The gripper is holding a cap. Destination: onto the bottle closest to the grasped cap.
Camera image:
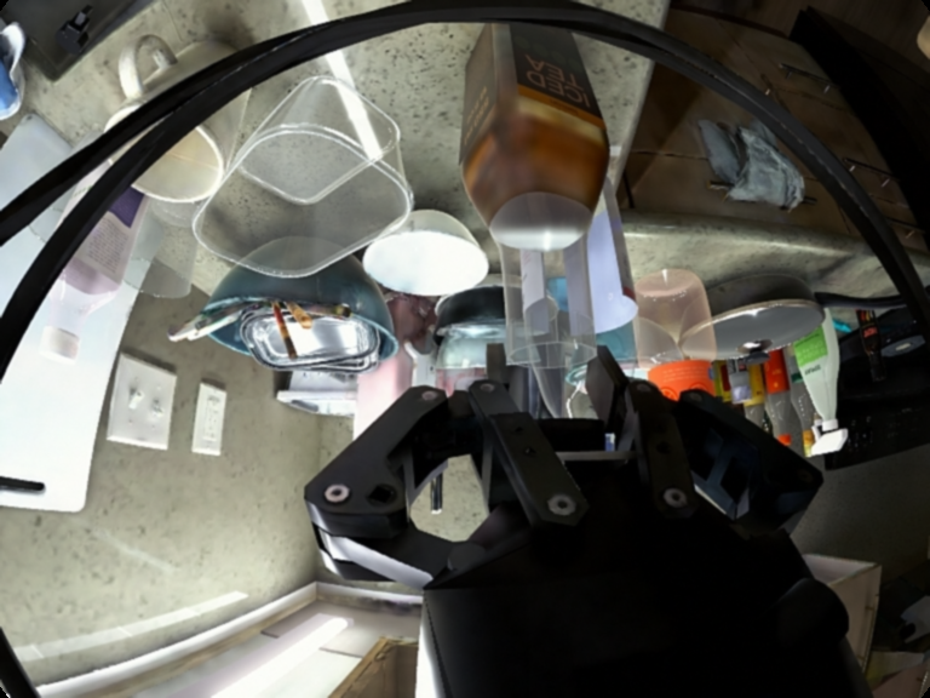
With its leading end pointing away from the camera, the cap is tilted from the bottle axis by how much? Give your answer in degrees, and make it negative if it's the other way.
-1.6
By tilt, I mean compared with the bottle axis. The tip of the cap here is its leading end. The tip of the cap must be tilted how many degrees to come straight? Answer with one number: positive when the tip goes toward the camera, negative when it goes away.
-1.6°
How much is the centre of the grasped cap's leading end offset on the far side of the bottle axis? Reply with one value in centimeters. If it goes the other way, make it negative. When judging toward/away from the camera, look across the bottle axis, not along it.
0.74
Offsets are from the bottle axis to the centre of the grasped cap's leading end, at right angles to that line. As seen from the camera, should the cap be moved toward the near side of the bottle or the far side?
near
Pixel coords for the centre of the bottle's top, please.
(552, 356)
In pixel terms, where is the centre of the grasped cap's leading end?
(552, 423)
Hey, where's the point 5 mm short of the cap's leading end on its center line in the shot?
(552, 436)
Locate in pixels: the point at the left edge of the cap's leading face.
(500, 424)
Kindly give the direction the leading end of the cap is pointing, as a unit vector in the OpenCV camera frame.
[0.03, -0.96, 0.28]
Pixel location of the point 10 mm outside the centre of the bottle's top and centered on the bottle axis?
(553, 381)
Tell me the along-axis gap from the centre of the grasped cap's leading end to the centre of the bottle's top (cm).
2.48
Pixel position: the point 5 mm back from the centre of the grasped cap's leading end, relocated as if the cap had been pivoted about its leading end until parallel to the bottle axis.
(553, 436)
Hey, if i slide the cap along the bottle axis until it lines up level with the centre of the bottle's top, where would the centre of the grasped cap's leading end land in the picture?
(550, 361)
